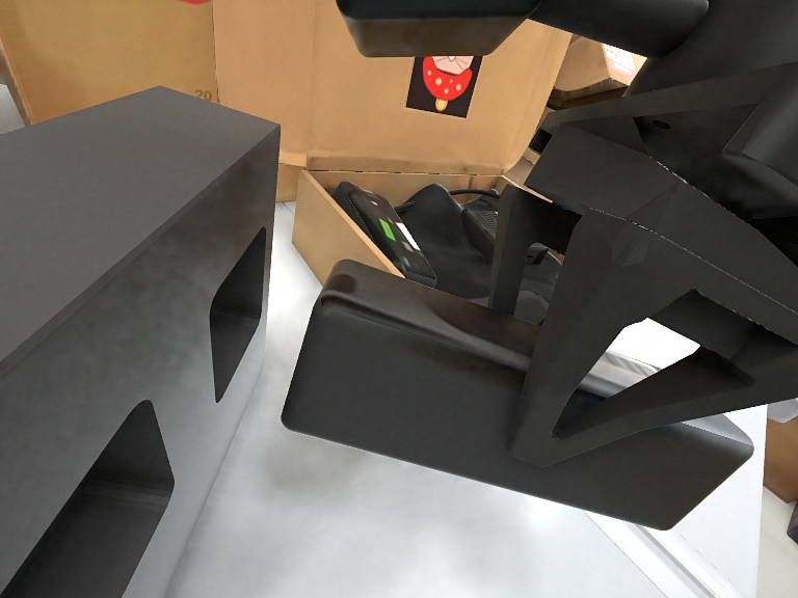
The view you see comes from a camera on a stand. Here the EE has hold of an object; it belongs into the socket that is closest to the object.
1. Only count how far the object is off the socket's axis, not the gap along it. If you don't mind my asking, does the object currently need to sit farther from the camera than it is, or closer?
farther
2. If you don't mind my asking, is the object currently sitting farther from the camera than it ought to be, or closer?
closer
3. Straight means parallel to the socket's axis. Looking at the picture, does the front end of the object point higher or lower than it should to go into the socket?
higher
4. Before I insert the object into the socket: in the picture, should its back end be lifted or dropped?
Lifted
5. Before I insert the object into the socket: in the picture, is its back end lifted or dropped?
Dropped
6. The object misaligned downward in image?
Yes
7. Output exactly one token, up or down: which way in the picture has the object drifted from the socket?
down
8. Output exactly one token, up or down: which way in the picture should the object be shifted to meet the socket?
up
